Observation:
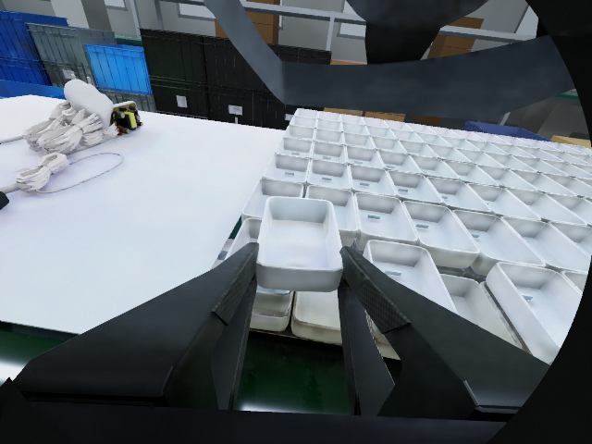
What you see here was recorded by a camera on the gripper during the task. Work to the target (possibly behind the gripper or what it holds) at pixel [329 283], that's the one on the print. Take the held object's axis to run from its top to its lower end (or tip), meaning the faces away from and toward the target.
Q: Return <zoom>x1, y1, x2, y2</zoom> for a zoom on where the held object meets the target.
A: <zoom>160, 110, 470, 420</zoom>
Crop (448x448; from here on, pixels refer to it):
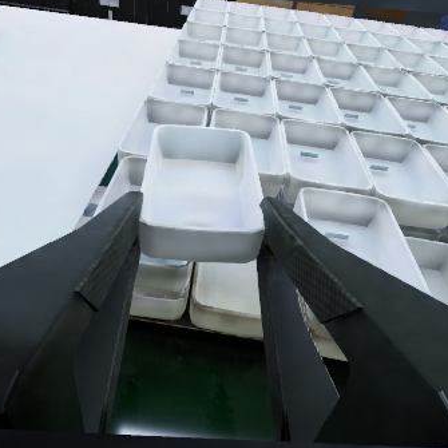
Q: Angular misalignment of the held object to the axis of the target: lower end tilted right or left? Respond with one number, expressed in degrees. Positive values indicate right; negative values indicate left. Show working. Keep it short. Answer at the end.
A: Lower end at (198, 206)
10 mm back along its center line: (200, 185)
If it were straight, that would be at (201, 185)
The difference has a component of 0.6 px left
At about 2.77 px/mm, that's 0.6 / 2.77 = 0.2 mm
Its top leans asin(0.2 / 10) = 1° that way, so its lower end points right
Final answer: 1
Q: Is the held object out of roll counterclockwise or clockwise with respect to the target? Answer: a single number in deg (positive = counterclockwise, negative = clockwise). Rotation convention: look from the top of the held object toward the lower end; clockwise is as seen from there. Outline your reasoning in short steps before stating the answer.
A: Across its lower end, its midline runs from (152, 203) to (243, 209)
Matched to the target, that would run from (153, 199) to (243, 212)
So it's rolled about 6° counterclockwise
Final answer: 6
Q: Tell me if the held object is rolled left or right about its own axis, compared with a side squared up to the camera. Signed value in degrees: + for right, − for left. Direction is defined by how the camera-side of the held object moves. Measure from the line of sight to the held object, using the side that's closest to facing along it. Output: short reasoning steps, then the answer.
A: Across its lower end, its midline runs from (152, 203) to (243, 209)
Square to the camera, that would run from (153, 200) to (243, 211)
So it's rolled about 4° right
Final answer: 4
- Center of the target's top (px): (244, 250)
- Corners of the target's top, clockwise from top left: (204, 196), (286, 208), (301, 326), (188, 307)
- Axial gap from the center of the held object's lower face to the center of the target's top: 22.5 mm
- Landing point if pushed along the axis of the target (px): (192, 246)
